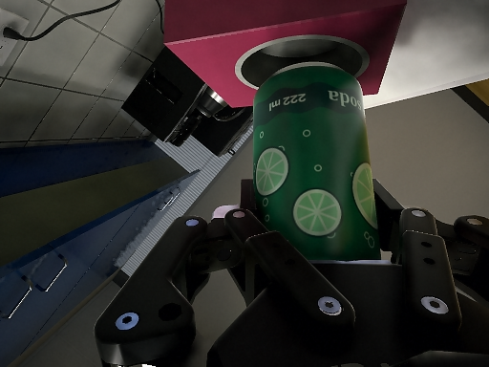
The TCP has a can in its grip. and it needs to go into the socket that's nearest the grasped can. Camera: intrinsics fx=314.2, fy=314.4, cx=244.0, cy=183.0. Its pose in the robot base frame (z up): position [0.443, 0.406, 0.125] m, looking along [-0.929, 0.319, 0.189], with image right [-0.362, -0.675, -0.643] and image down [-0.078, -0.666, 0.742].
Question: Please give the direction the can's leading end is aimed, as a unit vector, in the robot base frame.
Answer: [-0.19, 0.73, -0.66]
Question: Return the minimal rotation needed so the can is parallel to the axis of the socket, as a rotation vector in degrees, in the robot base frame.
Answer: [-4, -8, -8]
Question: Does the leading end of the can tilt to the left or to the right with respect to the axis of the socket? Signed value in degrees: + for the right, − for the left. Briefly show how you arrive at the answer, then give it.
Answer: Leading end at (305, 89)
50 mm back along its center line: (310, 174)
If it were straight, that would be at (306, 178)
The difference has a component of 3.8 px to the right
At about 1.93 px/mm, that's 3.8 / 1.93 = 2.0 mm
Its back end leans asin(2.0 / 50) = 2° that way, so its leading end points to the left
So: -2
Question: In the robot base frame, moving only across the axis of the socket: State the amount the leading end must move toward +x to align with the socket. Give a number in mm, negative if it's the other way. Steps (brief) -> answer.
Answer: Move to the right ≈ -2.8 mm, along [-0.18, -0.72, -0.67]
Move away from the viewer ≈ -12.6 mm, along [-0.98, 0.13, 0.13]
x: -2.8 × -0.18 + -12.6 × -0.98 = 12.9 mm
So: 12.9
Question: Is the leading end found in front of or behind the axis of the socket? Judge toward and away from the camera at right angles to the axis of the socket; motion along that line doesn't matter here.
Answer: behind
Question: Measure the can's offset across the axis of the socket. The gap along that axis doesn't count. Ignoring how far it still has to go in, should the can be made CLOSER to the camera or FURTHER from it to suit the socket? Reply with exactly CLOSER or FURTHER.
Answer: CLOSER
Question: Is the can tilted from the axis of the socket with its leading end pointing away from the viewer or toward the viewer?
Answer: away
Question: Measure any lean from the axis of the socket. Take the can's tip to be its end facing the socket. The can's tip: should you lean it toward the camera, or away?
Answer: toward
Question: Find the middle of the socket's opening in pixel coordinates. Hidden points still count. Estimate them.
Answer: (299, 70)
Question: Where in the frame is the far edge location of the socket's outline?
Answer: (300, 92)
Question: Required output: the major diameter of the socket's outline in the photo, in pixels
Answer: 122 px
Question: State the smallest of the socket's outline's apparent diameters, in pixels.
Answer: 52 px
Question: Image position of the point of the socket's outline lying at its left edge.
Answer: (241, 74)
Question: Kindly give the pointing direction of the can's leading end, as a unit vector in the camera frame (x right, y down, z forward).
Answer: [0.01, -0.96, 0.29]
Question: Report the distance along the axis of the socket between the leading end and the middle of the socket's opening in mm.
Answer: 5.3 mm
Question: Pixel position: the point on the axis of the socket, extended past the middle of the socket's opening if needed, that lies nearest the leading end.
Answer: (299, 80)
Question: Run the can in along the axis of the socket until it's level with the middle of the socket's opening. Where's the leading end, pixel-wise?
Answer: (305, 80)
